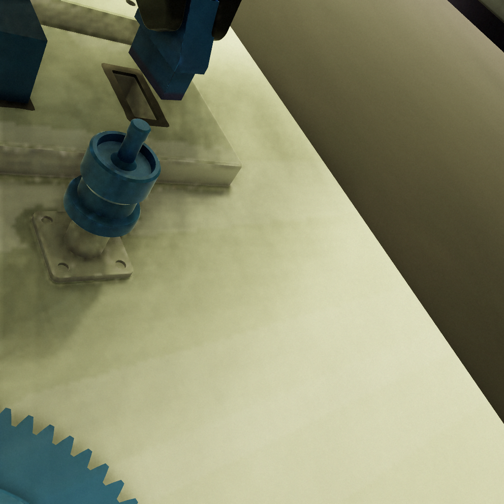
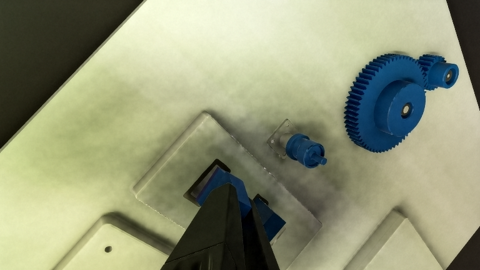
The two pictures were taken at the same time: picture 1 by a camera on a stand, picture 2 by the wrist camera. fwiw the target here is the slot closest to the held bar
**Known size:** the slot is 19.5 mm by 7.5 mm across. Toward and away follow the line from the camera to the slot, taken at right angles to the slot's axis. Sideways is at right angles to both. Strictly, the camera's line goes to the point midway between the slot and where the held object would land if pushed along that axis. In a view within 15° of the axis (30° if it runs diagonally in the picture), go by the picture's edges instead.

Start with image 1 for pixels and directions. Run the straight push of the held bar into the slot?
Not yet. Turn the held bar 8.7° clockwise, as seen from its tail end. Move the held bar 2.5 mm left and 0.8 mm closer to the camera. Then guide it straight in.
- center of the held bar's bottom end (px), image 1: (154, 76)
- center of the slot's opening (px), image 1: (135, 94)
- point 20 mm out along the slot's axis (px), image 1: (164, 30)
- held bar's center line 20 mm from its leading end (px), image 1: (186, 9)
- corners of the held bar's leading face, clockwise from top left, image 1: (128, 52), (148, 54), (181, 100), (161, 99)
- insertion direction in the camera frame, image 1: [-0.49, 0.63, 0.61]
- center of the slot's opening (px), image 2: (208, 183)
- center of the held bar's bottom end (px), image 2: (211, 185)
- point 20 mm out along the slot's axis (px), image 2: (225, 202)
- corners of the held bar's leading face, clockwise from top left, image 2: (217, 166), (227, 172), (205, 204), (195, 199)
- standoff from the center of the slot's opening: 7.2 mm
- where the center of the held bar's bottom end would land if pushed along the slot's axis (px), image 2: (205, 179)
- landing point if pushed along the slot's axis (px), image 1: (144, 97)
